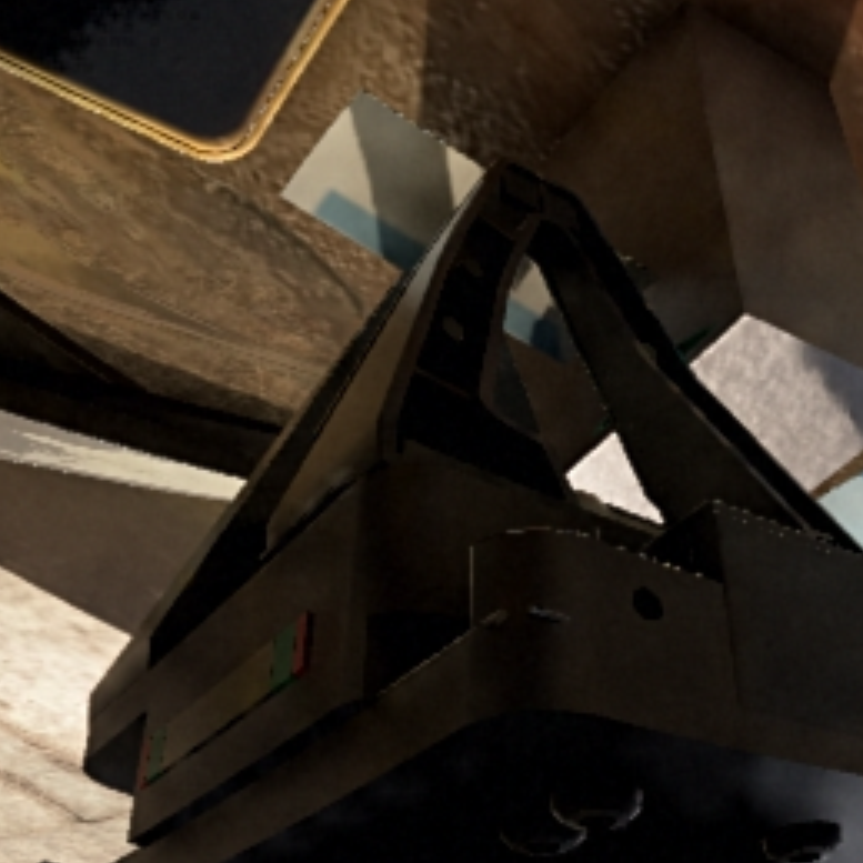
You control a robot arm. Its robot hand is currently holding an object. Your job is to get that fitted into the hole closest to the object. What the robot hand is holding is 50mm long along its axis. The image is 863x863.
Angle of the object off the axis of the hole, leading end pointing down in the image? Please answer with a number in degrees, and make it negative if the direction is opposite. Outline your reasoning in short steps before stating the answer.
Leading end at (612, 320)
50 mm back along its center line: (320, 140)
If it were straight, that would be at (308, 174)
The difference has a component of 36.1 px up in the image
At about 7.39 px/mm, that's 36.1 / 7.39 = 4.9 mm
Its rear end leans asin(4.9 / 50) = 6° that way, so its leading end points down in the image
So: 6

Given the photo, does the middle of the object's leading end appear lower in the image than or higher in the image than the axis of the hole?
Higher

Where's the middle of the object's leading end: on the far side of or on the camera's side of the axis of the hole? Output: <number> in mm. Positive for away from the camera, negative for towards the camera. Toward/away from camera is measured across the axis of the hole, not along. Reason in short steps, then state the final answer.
Leading end at (612, 320), hole at (651, 375)
Gap along the axis ≈ 1.0 mm
Pushed straight in, it lands at (618, 322)
Its miss has a component of 52.6 px away from the camera
Scale that way ≈ 3.41 px/mm
Offset = 52.6 / 3.41 = 15.4 mm
So: 15.4

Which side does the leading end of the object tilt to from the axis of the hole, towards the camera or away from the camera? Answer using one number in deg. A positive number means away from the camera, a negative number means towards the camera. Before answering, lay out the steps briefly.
If it were straight, the object would be seen about 63° from end-on
It's seen about 67° from end-on
Its rear end leans 67 - 63 = 4° away from the camera, so its leading end points towards the camera
So: -4

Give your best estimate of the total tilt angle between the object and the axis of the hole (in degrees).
7°
